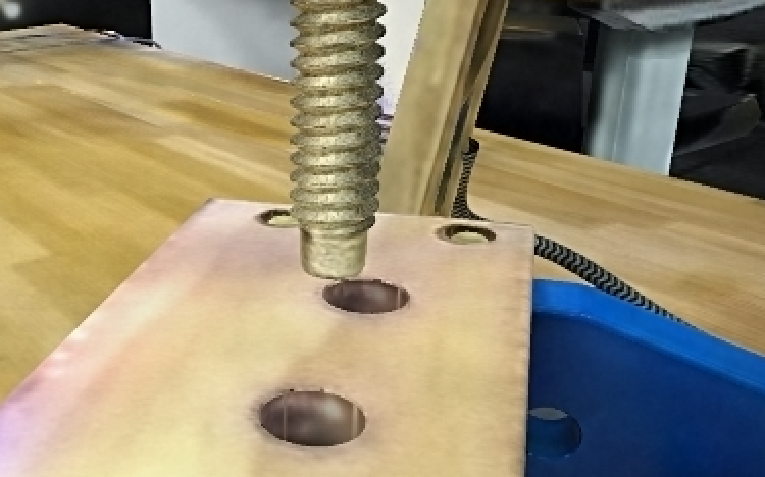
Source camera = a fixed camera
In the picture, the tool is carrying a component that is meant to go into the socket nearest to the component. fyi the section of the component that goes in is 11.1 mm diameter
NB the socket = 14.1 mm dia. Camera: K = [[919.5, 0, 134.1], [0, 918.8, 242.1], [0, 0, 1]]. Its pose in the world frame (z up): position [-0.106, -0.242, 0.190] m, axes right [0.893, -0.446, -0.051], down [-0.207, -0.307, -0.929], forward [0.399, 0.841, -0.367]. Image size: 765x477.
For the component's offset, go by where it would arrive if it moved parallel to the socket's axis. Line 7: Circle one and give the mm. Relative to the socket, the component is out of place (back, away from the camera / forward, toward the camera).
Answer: Back, away from the camera, 5 mm
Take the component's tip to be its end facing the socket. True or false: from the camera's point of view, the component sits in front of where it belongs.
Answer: False
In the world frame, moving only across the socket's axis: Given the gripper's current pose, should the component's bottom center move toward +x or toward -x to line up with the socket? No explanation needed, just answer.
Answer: -x
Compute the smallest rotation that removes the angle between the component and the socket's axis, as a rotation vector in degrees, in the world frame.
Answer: [0, 1, 0]
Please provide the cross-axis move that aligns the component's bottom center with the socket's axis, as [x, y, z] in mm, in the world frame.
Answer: [-5.0, -2.9, 0.0]
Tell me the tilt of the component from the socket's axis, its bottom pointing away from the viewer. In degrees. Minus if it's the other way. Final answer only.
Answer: 0
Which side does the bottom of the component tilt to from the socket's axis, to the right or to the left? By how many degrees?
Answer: right, 1°
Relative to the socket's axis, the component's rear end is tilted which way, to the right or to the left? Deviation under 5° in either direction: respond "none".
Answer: none
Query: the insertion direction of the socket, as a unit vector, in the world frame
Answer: [0.00, 0.00, -1.00]
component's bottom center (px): [332, 268]
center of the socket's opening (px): [312, 415]
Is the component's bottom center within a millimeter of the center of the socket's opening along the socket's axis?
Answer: no
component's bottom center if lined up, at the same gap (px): [315, 284]
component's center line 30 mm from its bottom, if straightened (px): [339, 41]
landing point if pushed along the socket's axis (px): [328, 396]
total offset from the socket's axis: 6 mm
